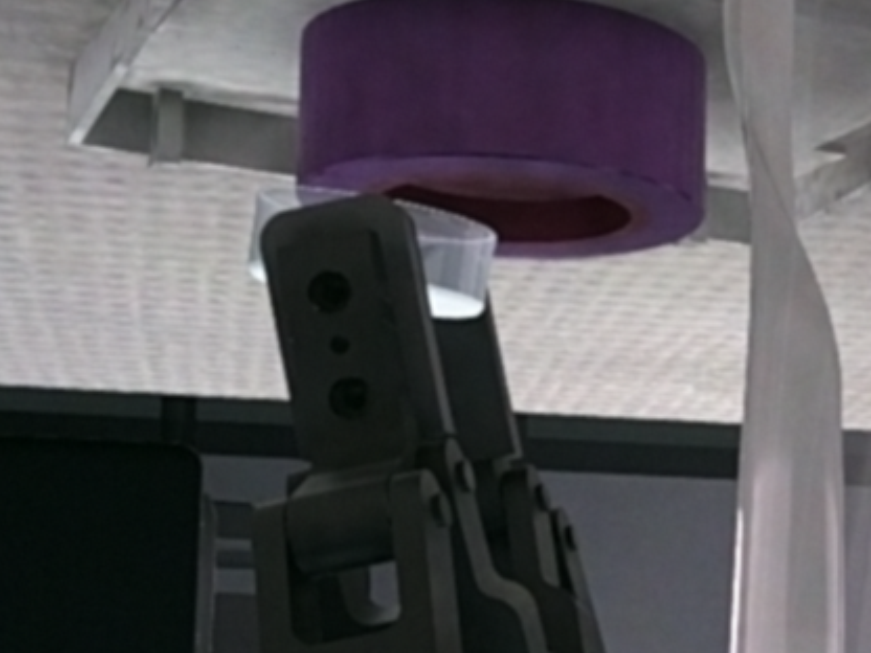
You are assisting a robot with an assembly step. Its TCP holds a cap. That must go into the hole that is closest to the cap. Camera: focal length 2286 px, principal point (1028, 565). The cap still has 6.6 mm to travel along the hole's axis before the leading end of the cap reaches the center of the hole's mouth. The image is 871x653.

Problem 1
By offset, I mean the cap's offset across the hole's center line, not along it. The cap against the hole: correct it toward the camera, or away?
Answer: away

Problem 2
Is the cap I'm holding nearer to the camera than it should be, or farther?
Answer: It's nearer than it should be.

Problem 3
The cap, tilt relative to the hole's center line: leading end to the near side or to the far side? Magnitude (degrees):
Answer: 6 deg to the near side
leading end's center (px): (378, 215)
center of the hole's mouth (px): (504, 212)
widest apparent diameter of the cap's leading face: 243 px
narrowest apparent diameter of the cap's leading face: 33 px
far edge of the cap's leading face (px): (382, 232)
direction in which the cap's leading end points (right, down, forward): [0.14, -0.99, 0.04]
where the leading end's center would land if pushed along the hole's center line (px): (379, 175)
